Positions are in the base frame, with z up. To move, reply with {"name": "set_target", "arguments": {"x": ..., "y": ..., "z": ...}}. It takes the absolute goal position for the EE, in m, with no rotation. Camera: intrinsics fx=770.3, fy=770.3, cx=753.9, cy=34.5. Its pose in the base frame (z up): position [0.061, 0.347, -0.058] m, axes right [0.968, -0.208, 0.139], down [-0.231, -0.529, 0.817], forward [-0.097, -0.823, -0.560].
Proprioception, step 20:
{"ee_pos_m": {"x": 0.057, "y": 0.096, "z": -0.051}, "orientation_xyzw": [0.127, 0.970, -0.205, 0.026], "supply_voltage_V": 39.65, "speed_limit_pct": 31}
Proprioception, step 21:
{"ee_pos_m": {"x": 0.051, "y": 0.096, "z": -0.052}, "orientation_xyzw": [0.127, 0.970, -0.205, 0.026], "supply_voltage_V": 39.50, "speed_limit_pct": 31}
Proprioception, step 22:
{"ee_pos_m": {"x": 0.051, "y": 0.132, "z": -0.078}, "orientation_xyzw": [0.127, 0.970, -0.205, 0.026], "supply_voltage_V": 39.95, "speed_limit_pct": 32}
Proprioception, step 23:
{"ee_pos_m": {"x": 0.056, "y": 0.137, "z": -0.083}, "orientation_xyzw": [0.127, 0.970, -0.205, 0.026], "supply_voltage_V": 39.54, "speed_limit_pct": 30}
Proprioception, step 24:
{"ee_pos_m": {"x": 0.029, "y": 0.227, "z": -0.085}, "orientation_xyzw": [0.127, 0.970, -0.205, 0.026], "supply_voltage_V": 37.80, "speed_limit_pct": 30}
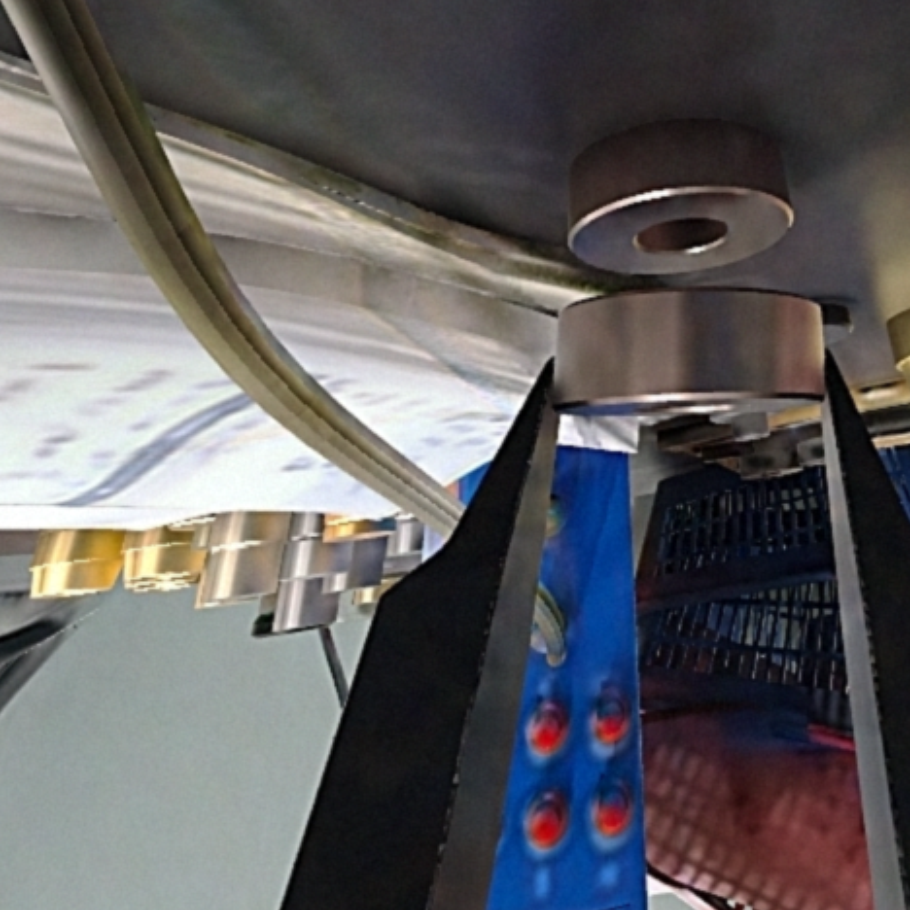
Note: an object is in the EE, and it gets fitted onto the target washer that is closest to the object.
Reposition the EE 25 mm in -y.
{"name": "set_target", "arguments": {"x": 0.029, "y": 0.202, "z": -0.085}}

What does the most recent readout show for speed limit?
30%

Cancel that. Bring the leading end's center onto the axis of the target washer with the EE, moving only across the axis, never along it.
{"name": "set_target", "arguments": {"x": 0.026, "y": 0.216, "z": -0.085}}
